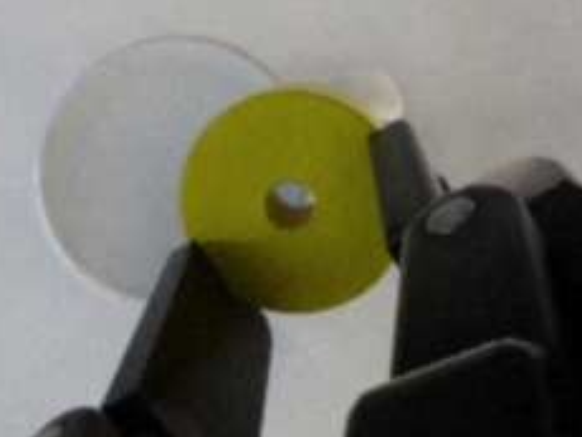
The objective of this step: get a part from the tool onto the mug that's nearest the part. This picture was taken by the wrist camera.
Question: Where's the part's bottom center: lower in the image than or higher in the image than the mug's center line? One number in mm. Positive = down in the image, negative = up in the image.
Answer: 9.3
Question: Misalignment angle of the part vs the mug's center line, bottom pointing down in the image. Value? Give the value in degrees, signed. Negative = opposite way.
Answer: -24
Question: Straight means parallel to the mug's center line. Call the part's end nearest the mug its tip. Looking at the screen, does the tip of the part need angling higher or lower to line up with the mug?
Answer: Lower
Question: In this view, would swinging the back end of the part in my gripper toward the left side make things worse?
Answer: Yes
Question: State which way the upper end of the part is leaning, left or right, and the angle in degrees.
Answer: Left, 9 degrees
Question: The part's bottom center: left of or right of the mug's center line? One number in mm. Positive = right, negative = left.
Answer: 26.1
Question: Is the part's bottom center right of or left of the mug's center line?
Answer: right
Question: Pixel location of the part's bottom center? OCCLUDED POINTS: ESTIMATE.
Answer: (297, 185)
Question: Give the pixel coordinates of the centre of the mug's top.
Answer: (175, 164)
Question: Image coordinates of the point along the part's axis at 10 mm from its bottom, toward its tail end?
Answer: (291, 203)
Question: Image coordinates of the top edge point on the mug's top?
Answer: (180, 55)
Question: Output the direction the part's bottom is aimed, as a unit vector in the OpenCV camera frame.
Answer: [0.12, -0.13, 0.98]
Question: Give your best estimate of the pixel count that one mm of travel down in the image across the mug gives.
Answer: 4.4
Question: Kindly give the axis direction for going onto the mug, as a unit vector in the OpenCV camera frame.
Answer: [-0.04, 0.28, 0.96]
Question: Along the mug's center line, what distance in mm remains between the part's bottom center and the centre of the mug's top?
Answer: Hard to tell from nearly end-on: roughly 31 to 47 mm. A look from the side would settle it.
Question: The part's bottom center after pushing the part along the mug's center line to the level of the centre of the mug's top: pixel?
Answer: (289, 206)
